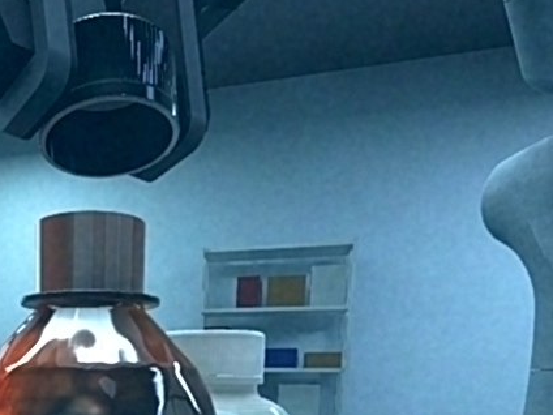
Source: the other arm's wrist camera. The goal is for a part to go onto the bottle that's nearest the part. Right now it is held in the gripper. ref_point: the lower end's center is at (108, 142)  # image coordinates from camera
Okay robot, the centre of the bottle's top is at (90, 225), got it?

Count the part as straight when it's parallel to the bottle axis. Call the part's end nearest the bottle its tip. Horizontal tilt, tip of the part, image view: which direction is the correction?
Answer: Left
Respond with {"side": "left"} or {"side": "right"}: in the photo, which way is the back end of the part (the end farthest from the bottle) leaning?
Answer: {"side": "left"}
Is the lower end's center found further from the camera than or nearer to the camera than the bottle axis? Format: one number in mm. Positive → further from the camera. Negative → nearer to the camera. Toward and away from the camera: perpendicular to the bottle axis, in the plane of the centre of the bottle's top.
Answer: -6
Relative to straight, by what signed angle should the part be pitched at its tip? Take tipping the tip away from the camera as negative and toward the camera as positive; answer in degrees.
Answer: -10.2°
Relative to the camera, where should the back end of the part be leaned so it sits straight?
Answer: Toward the camera
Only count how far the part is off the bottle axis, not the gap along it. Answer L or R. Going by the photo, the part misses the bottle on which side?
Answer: R
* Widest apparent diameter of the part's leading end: 141 px
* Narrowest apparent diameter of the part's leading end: 81 px
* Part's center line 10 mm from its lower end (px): (105, 96)
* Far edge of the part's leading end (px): (108, 178)
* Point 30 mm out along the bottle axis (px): (92, 83)
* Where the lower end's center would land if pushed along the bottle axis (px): (107, 218)
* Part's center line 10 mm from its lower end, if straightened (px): (109, 92)
